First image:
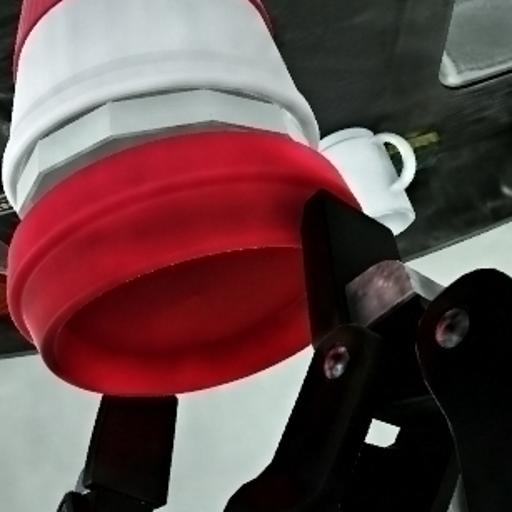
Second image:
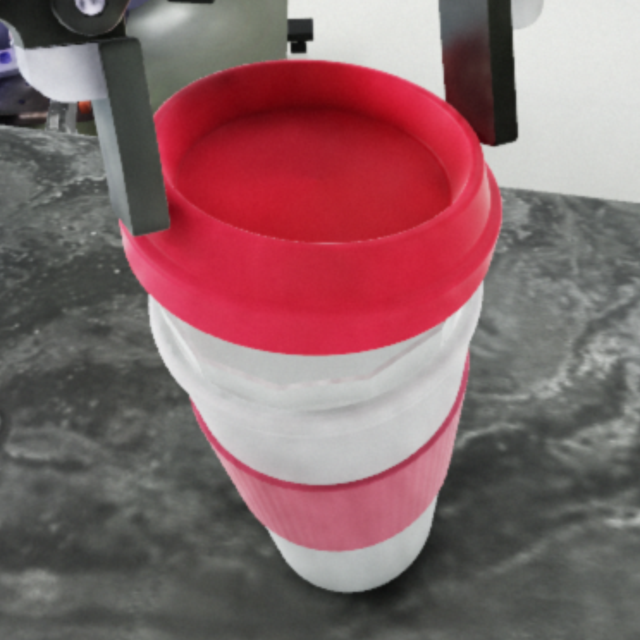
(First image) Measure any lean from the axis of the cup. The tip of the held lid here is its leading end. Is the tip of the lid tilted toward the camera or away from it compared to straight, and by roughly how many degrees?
Away from the camera, 12°
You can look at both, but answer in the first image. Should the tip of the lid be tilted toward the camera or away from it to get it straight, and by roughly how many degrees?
Toward the camera, 12°
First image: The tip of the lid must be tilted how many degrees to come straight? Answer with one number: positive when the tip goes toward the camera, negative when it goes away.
+12°
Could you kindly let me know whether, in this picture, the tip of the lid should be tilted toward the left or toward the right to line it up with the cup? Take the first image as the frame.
The tip should be tilted toward the right.
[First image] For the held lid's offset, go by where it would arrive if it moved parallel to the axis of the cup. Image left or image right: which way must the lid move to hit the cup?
Image left
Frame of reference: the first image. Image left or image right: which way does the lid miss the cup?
Image right
